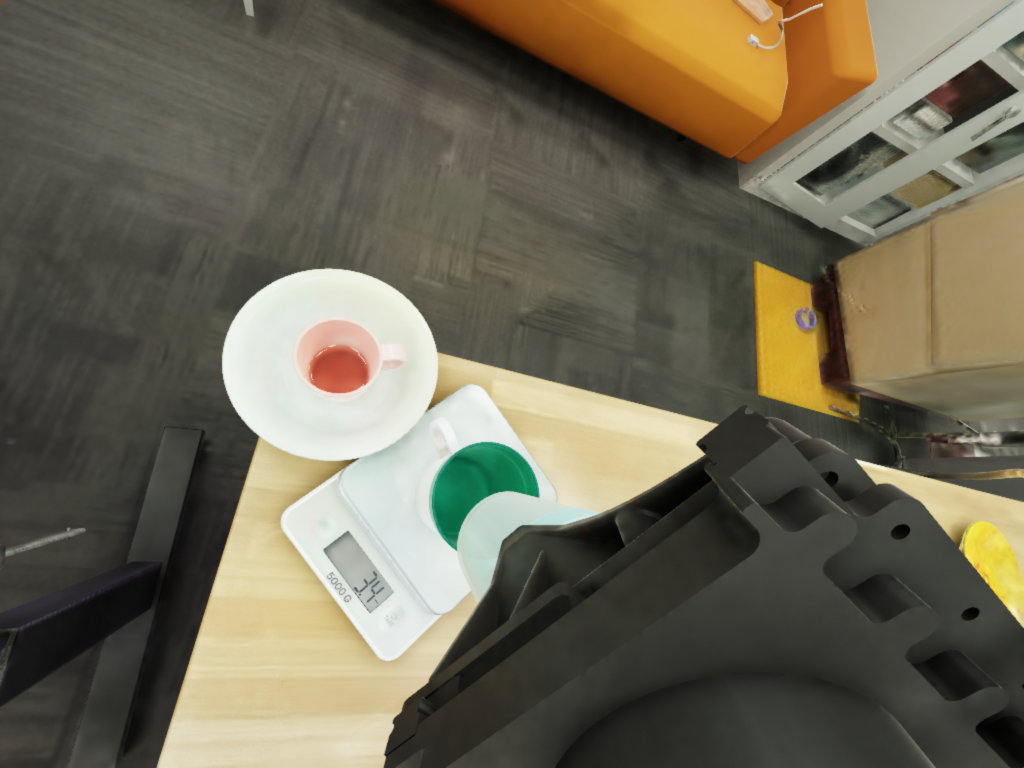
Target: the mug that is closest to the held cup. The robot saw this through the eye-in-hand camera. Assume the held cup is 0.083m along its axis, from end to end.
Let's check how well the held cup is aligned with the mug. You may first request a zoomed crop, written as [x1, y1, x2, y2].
[340, 400, 660, 720]
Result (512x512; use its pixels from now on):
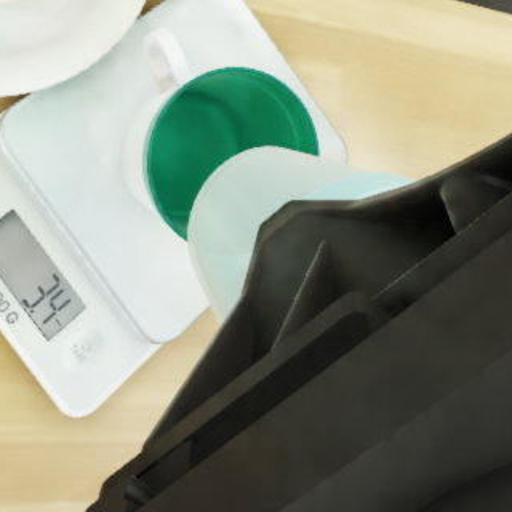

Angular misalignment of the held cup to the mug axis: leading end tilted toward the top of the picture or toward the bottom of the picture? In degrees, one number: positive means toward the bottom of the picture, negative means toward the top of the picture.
-10.7

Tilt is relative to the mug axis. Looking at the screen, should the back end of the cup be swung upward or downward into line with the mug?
upward

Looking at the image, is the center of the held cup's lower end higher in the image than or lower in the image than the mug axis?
lower

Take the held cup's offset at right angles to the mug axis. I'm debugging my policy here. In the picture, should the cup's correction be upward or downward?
Upward

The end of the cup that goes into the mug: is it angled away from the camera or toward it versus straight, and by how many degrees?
Toward the camera, 7.3°

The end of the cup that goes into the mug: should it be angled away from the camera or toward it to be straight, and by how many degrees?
Away from the camera, 7.3°

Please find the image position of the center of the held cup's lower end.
[258, 221]

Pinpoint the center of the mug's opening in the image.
[238, 157]

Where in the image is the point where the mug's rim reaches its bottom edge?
[216, 249]

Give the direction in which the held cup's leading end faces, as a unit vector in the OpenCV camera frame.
[-0.44, 0.00, 0.90]

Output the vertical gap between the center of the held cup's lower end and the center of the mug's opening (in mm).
29.0 mm

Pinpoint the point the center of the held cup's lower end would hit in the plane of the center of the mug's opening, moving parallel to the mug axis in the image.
[233, 212]

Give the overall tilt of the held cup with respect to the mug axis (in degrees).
12.9 deg
